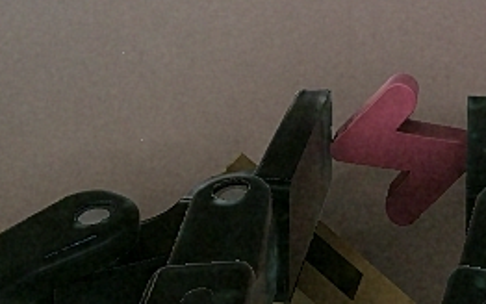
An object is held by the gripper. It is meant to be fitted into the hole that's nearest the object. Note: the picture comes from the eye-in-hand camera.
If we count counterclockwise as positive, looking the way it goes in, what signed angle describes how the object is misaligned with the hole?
2.5°
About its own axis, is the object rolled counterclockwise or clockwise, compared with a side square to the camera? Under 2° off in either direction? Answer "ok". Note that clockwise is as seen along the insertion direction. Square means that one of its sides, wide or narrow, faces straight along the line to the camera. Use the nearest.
Counterclockwise
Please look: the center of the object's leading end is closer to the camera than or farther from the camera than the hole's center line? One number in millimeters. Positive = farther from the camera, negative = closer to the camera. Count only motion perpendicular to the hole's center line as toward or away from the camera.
7.6
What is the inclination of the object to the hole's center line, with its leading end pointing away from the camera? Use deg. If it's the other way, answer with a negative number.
-4.5
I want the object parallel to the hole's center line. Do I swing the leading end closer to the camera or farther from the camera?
Farther
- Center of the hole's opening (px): (311, 246)
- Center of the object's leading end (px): (365, 184)
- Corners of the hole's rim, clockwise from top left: (273, 196), (363, 274), (352, 301), (257, 218)
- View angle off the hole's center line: 58.2°
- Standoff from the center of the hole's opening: 13.7 mm
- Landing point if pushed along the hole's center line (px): (325, 231)
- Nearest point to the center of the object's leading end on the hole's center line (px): (353, 197)
